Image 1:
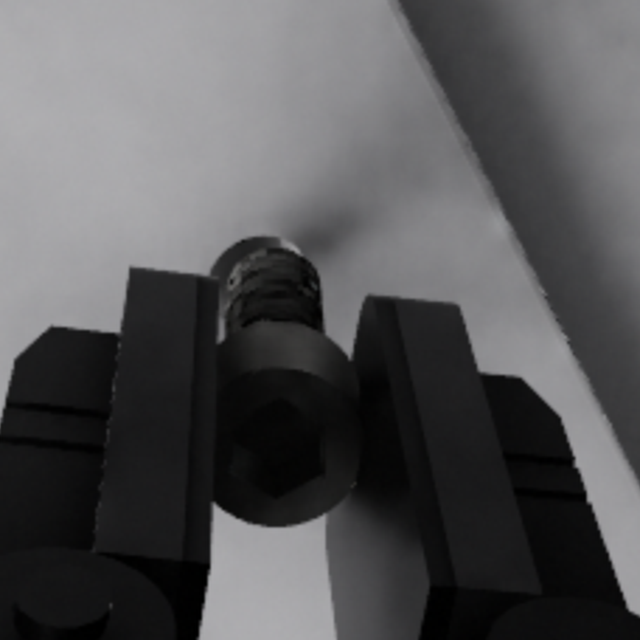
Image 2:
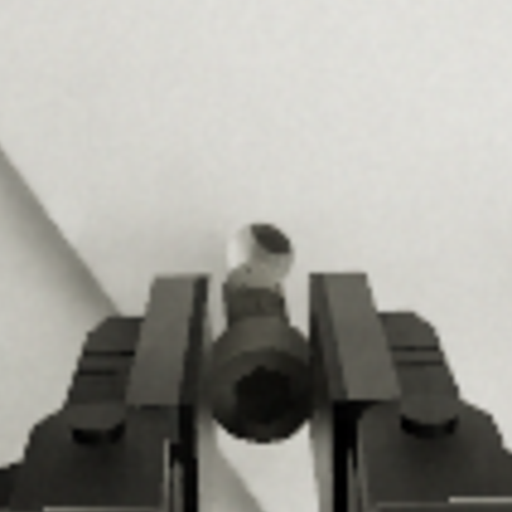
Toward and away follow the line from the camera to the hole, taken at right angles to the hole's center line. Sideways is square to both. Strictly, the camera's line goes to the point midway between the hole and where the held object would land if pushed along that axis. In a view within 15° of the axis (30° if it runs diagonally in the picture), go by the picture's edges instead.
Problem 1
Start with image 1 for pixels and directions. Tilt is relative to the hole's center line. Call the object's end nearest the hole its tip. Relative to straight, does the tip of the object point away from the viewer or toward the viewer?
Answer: away
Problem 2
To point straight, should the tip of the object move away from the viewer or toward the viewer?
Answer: toward
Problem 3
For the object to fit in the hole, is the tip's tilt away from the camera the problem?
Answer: Yes
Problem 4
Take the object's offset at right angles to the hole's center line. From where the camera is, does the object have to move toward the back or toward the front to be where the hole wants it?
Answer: back
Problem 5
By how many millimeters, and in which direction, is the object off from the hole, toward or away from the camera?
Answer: 3 mm toward the camera
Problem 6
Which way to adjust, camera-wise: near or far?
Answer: Far.
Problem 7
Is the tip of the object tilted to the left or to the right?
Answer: The tip is tilted to the right.
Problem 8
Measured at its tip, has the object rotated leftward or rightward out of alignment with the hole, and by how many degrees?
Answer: Rightward, 9.5°
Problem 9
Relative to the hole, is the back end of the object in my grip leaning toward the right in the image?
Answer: No
